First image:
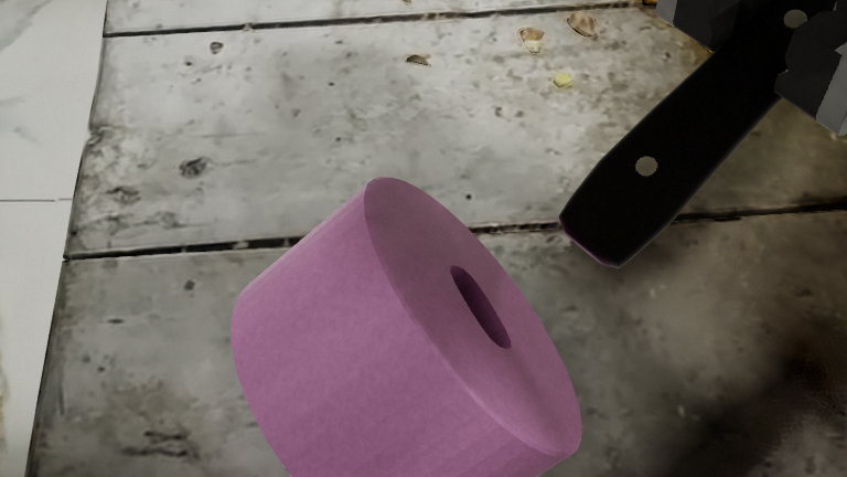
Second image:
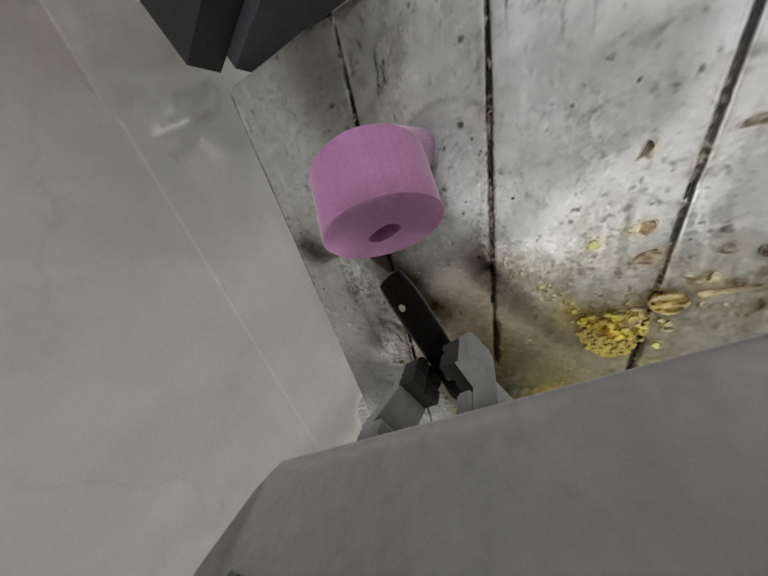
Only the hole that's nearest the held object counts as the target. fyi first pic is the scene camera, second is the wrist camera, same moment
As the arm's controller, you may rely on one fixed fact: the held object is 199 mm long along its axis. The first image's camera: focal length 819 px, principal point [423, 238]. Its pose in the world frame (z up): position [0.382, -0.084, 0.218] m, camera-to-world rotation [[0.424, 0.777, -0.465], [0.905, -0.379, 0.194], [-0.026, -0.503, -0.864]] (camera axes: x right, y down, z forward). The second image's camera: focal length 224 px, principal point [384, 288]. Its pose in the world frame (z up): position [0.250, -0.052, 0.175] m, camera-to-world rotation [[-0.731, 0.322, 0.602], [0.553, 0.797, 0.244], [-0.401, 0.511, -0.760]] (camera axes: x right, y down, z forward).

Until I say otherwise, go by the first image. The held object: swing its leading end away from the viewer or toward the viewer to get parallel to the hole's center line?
away
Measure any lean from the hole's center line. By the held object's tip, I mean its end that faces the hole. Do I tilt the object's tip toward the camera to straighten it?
No.
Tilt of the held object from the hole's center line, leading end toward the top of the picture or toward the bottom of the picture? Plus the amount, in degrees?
down, 8 degrees
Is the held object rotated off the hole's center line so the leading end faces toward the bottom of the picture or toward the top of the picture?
down
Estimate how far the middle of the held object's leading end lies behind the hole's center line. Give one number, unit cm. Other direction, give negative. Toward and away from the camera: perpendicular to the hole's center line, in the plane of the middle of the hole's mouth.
-0.33
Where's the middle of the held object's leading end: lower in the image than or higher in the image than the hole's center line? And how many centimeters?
lower, 0.21 cm
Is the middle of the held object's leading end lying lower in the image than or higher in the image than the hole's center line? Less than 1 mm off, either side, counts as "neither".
lower
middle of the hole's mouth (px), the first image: [480, 306]
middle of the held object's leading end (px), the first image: [579, 246]
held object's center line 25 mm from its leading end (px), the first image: [669, 158]
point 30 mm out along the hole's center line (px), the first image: [594, 222]
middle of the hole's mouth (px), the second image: [384, 233]
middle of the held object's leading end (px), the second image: [388, 275]
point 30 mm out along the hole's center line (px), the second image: [397, 282]
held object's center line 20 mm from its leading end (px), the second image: [408, 306]
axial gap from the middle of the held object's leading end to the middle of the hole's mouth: 2.51 cm
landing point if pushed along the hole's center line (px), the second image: [377, 235]
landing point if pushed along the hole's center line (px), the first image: [482, 317]
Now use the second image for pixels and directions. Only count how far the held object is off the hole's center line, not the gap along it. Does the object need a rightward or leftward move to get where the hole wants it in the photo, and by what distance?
Rightward, 3.9 mm
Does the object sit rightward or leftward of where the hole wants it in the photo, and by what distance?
Leftward, 3.9 mm
